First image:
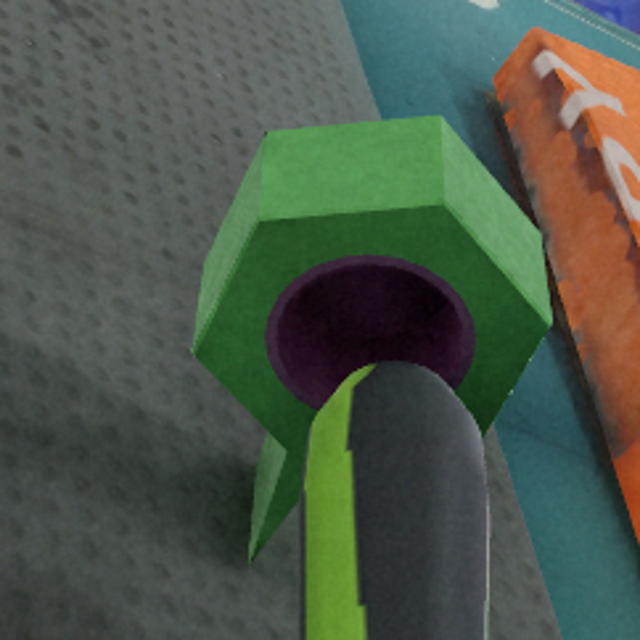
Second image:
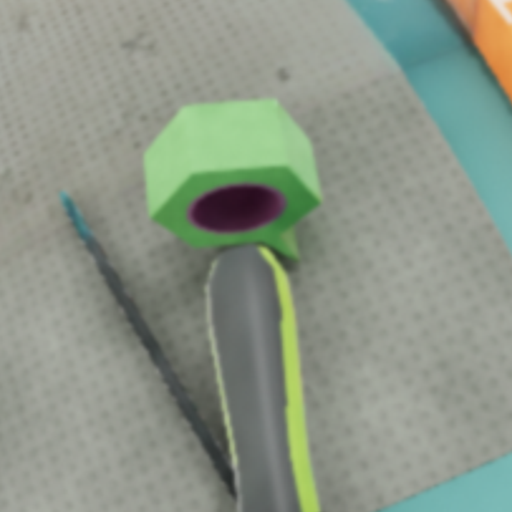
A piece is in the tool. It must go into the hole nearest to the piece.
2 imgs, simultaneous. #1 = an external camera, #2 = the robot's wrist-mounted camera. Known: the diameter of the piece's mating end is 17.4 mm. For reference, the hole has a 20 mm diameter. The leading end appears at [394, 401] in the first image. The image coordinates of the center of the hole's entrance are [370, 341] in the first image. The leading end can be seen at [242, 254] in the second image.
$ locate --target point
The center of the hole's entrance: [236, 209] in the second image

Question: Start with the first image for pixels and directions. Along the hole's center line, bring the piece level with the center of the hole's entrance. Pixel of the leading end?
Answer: [393, 322]
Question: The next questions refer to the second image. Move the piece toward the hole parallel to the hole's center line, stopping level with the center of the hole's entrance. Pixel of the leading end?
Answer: [235, 201]
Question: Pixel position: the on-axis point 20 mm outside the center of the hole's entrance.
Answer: [248, 290]
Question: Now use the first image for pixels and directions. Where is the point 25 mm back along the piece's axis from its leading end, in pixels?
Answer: [397, 586]
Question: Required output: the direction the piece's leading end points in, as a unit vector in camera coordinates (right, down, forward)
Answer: [0.06, -0.47, 0.88]
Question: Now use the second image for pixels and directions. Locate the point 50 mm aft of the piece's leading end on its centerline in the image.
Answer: [277, 488]
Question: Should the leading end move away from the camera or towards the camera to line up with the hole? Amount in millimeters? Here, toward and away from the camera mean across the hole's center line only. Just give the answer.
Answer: away, 3.5 mm
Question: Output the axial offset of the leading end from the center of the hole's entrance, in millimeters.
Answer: 13.1 mm
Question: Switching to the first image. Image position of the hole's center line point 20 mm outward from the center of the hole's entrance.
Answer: [369, 467]
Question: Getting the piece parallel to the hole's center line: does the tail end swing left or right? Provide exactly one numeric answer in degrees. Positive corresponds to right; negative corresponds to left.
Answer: 0
